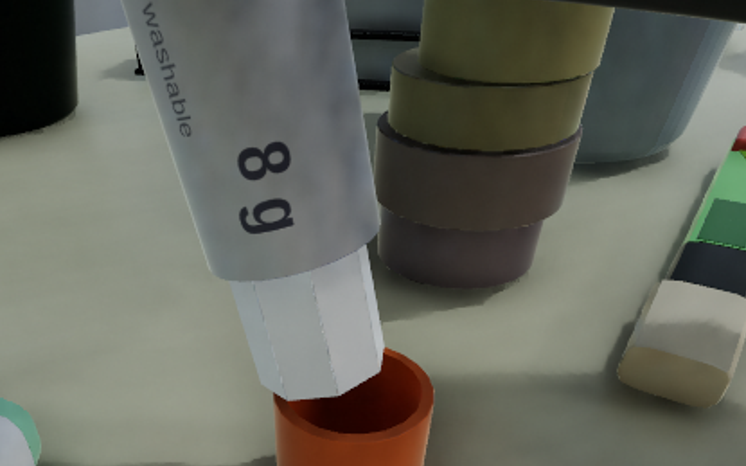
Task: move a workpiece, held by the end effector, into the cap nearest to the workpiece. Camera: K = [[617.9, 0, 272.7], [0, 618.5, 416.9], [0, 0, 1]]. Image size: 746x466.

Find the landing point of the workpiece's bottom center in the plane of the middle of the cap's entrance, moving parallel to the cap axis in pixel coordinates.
(322, 384)

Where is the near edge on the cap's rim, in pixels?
(352, 434)

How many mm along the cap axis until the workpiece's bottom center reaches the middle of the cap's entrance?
3.4 mm

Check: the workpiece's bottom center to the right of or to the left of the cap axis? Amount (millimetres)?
left, 4.1 mm

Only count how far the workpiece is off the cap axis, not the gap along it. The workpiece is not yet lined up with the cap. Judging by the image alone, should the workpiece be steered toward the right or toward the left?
Toward the right

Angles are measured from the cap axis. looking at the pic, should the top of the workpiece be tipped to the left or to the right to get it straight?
right

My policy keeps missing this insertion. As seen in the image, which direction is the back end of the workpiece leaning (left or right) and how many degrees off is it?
Left, 13 degrees

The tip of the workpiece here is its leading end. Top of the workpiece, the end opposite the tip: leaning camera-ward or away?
Away

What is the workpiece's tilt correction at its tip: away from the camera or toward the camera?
The tip needs 6° away from the camera.

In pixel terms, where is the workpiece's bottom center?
(322, 364)

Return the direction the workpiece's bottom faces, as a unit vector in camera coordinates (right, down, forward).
[0.25, 0.80, 0.54]

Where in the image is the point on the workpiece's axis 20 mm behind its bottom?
(286, 215)

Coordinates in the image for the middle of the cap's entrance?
(352, 387)
